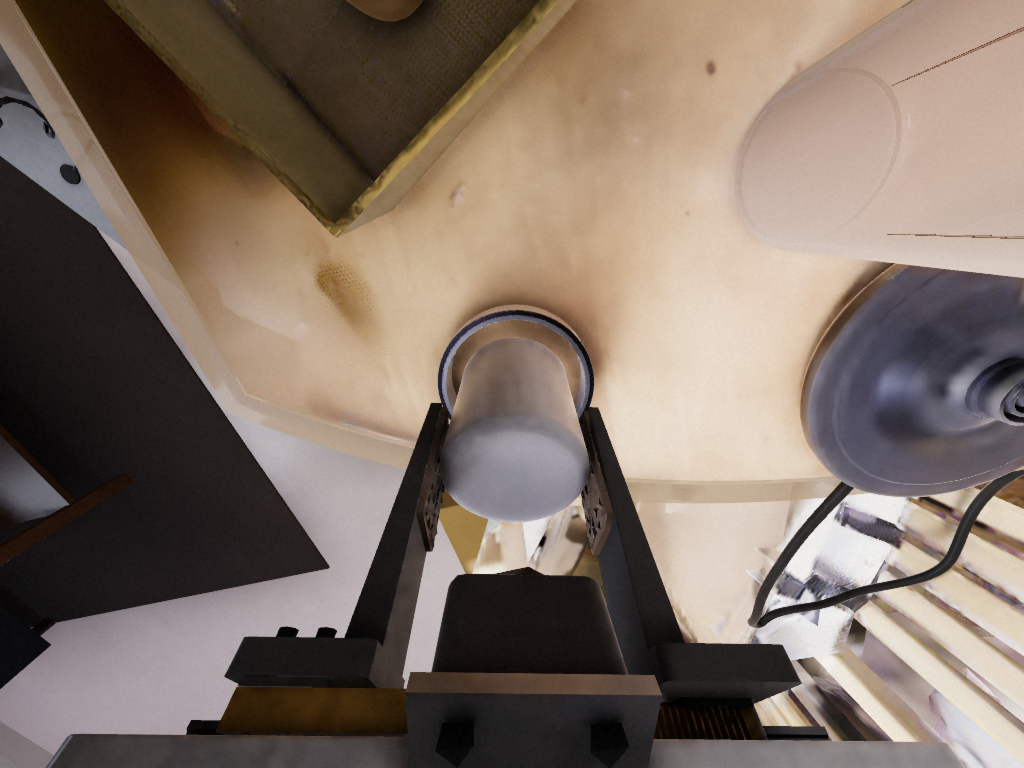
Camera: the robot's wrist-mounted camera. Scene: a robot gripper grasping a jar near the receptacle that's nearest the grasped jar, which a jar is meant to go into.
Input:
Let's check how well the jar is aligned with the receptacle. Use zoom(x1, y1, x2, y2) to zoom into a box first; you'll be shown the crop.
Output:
zoom(380, 220, 670, 510)
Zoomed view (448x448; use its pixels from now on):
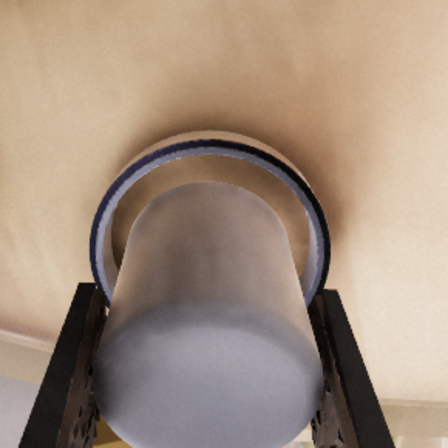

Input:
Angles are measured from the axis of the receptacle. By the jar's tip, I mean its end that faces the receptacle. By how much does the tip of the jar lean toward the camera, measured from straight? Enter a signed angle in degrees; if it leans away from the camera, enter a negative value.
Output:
10.0°

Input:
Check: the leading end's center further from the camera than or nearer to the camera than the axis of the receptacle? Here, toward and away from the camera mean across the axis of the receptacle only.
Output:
Nearer

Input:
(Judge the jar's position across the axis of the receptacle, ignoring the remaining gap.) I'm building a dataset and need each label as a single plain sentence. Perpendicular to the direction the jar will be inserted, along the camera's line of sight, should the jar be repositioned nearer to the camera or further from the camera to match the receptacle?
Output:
It should be repositioned further from the camera.

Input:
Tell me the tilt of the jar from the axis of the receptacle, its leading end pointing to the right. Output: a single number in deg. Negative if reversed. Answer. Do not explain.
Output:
-1.5

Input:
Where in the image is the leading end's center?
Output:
(207, 252)

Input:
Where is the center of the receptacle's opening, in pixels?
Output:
(209, 260)

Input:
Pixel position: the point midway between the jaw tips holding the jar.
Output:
(206, 324)

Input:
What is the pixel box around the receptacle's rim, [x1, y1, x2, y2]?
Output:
[103, 155, 315, 350]

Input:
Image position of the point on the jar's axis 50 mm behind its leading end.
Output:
(207, 368)

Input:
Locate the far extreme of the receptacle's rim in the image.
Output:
(204, 351)

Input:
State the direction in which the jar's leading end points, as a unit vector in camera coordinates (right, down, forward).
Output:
[0.01, -0.55, 0.84]

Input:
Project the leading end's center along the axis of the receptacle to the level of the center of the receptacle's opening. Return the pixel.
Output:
(208, 243)

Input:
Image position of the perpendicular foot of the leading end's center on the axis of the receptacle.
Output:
(208, 269)
